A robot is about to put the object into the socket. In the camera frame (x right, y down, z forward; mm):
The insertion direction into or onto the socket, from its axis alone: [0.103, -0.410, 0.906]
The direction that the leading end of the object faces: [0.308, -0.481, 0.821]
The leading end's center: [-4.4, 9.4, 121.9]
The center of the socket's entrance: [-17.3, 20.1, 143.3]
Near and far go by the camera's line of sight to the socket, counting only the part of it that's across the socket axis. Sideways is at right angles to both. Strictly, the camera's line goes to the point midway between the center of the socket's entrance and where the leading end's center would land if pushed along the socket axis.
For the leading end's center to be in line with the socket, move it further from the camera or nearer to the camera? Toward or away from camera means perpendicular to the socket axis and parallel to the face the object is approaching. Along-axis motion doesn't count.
further

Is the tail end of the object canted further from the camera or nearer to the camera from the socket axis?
further

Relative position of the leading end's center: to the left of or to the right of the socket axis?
right

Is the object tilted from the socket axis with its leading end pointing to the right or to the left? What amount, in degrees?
10 deg right
